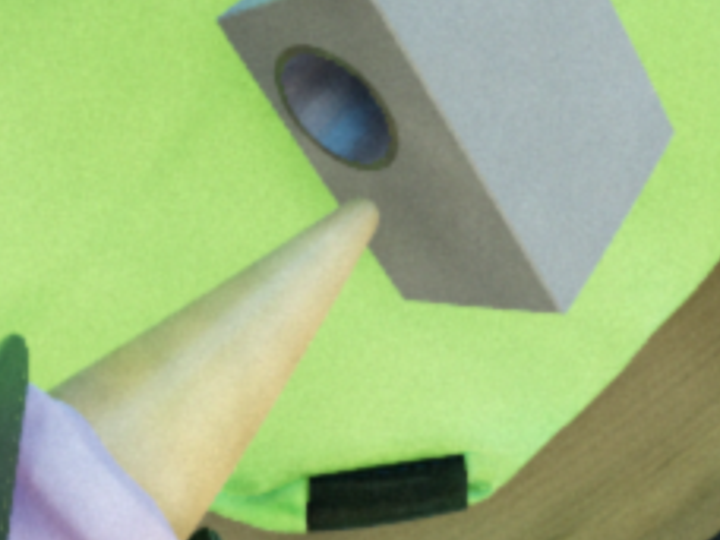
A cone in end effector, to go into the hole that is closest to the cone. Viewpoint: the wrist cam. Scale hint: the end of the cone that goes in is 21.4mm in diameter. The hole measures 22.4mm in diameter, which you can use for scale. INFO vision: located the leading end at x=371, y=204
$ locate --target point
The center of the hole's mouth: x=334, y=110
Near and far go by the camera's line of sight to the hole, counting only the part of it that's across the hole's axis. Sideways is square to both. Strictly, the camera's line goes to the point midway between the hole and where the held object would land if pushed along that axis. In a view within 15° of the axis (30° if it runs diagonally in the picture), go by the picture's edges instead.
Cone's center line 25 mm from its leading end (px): x=263, y=316
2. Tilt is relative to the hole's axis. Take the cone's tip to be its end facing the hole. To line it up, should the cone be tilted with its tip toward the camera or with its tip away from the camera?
Tilt it 6° with its tip away from the camera.
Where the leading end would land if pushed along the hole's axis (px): x=404, y=167
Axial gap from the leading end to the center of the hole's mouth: 9.2 mm
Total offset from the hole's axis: 15.0 mm
